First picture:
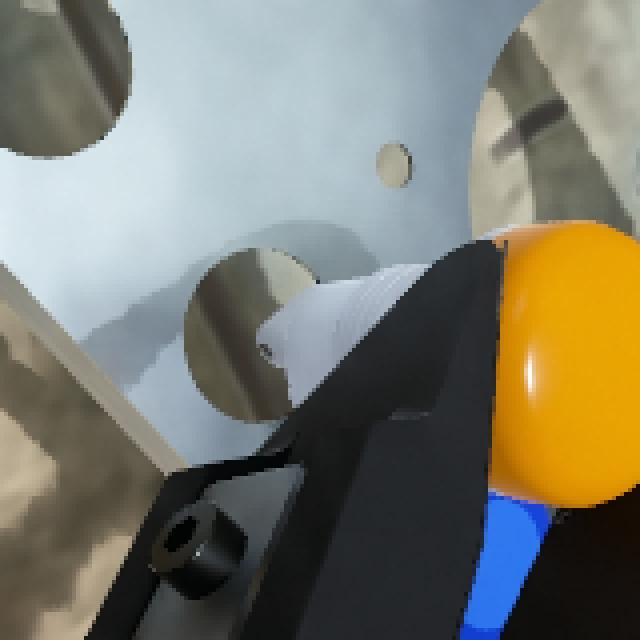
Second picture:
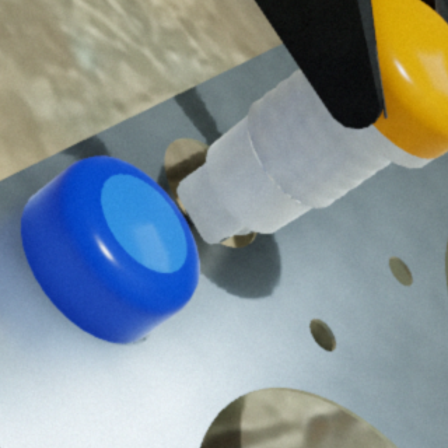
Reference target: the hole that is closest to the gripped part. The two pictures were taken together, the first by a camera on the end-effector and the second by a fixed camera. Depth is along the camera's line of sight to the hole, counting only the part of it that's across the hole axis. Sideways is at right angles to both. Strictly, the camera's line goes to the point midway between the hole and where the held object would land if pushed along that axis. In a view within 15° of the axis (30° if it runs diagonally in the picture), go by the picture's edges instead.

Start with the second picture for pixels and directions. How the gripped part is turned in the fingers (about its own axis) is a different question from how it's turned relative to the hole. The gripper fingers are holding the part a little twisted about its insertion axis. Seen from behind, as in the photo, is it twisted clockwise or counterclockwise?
Clockwise

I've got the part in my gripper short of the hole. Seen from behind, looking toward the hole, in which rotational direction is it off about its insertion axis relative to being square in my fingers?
Clockwise

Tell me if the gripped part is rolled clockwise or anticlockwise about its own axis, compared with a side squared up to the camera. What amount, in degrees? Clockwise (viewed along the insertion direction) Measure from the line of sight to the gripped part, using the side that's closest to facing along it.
11° clockwise

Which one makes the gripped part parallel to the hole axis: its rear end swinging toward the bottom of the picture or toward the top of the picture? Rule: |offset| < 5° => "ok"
ok

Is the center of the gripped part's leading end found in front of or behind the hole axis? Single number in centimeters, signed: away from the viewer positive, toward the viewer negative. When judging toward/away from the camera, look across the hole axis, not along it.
-0.56

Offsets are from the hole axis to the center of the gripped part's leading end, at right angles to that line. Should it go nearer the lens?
No

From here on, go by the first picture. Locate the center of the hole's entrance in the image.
(262, 335)

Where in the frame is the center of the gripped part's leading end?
(303, 352)

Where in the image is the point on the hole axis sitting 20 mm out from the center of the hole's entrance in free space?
(360, 339)

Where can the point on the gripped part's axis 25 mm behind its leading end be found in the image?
(436, 358)

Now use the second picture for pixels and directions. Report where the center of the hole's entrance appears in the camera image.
(211, 192)

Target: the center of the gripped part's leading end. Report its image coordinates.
(208, 213)

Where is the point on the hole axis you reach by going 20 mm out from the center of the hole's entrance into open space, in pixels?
(296, 128)

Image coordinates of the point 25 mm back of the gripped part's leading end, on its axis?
(317, 135)

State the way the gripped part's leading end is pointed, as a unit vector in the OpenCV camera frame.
[-0.66, 0.49, 0.57]

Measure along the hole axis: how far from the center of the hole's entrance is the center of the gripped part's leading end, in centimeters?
0.04 cm

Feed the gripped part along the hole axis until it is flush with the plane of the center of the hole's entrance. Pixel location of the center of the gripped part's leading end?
(206, 214)

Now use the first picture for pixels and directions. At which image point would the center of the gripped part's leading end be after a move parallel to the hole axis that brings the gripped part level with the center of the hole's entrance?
(301, 352)

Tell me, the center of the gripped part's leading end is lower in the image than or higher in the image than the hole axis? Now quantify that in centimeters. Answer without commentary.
0.18 cm lower

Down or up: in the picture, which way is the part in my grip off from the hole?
down
